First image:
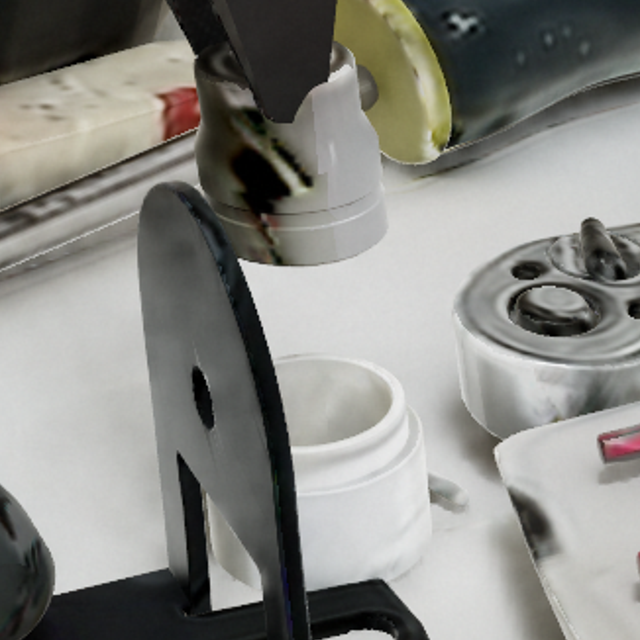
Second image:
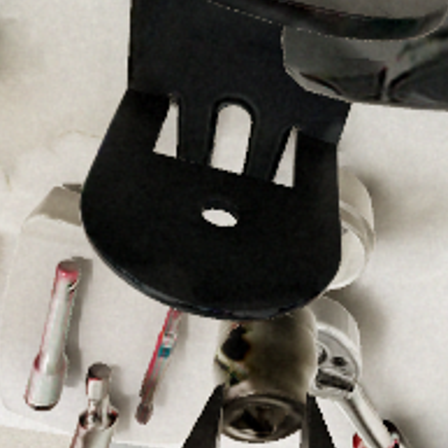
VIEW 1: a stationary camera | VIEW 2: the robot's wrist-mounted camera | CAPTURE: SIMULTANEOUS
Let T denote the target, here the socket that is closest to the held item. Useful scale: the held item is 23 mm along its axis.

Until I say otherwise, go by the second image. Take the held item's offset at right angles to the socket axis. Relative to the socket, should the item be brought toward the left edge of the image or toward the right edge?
It should be brought toward the right edge.
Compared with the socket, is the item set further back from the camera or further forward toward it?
Further forward
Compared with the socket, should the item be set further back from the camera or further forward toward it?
Further back
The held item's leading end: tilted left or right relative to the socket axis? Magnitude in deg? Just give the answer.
1° left
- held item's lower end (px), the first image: (298, 232)
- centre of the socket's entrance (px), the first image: (306, 401)
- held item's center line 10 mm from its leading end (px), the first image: (292, 154)
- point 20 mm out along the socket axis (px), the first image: (297, 253)
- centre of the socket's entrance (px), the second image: (319, 255)
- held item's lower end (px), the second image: (267, 327)
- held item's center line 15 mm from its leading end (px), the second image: (262, 388)
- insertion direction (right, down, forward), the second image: [0.04, -0.75, 0.67]
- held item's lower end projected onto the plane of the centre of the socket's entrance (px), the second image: (276, 233)
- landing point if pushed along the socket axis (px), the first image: (313, 451)
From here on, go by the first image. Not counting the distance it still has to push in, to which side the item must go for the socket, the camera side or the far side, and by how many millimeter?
To the far side, 12 mm.
